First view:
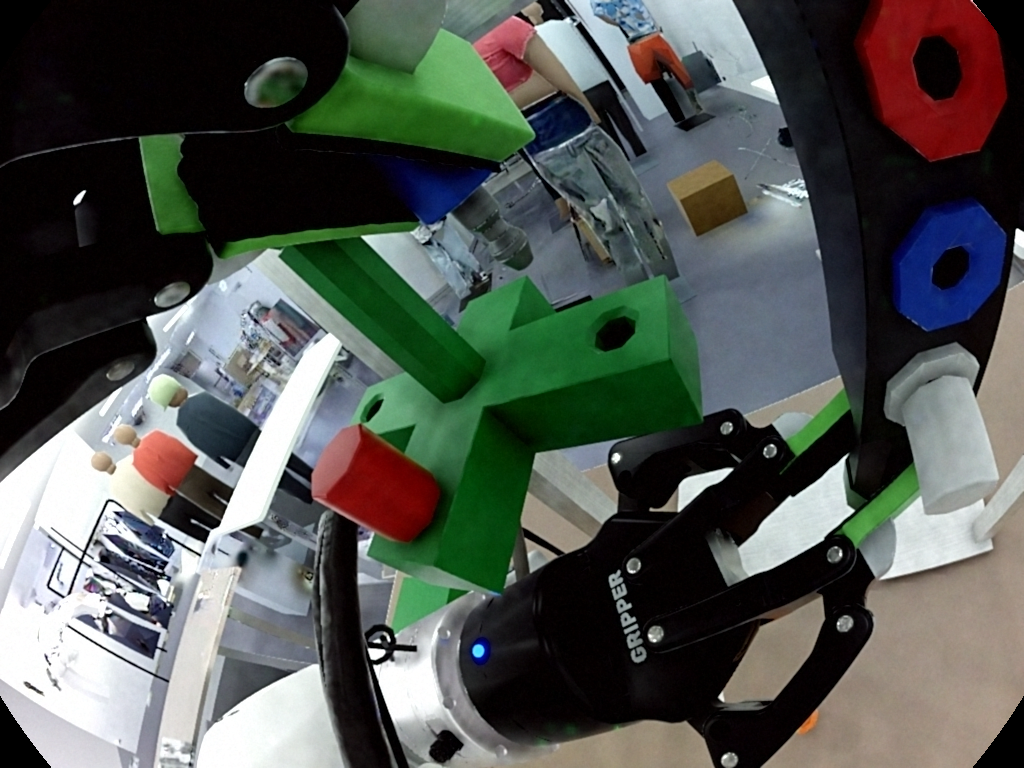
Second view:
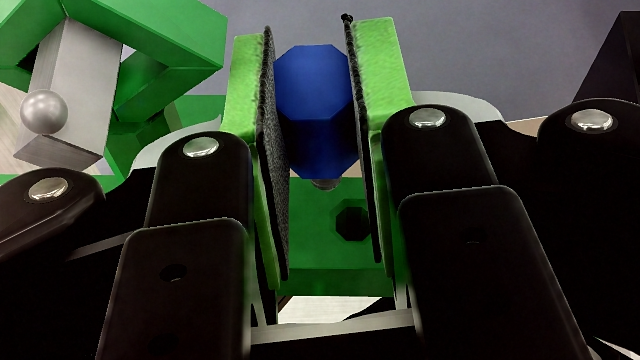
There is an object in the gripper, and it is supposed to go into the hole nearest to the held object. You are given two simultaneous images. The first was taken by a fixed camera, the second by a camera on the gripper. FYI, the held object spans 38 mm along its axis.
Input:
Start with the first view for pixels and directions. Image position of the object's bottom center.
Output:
(526, 264)
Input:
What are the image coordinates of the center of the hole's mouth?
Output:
(611, 328)
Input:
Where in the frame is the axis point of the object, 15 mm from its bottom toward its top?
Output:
(470, 202)
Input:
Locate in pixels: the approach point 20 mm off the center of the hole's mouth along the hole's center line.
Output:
(558, 252)
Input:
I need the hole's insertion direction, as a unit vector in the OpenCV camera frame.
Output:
[0.59, 0.59, 0.55]
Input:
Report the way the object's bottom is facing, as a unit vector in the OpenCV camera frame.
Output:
[0.63, 0.59, 0.51]
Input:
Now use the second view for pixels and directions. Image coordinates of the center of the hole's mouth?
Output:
(354, 221)
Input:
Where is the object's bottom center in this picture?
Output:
(327, 184)
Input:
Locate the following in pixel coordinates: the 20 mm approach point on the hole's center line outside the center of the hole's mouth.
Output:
(356, 183)
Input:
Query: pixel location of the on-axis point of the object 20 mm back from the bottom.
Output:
(319, 135)
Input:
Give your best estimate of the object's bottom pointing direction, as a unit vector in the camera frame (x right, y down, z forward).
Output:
[0.08, 0.47, 0.88]
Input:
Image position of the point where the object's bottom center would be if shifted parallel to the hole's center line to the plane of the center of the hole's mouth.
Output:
(328, 223)
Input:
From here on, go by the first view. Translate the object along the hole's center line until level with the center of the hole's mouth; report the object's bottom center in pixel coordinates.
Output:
(584, 339)
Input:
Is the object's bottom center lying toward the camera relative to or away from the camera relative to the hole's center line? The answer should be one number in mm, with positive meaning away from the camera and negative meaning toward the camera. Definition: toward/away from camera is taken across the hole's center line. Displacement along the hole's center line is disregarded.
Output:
+2
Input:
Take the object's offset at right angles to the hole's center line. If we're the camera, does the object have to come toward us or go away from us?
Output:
toward us
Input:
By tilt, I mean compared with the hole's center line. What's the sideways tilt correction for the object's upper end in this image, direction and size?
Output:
Right, 2.4°
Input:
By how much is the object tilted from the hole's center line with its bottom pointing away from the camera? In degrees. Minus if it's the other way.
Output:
-2.3
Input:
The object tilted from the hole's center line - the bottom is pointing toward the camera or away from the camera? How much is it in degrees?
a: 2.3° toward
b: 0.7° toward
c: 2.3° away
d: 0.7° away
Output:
a
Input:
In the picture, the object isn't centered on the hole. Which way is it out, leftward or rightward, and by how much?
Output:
Leftward, 6 mm
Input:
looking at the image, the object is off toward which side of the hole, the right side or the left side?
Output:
the left side
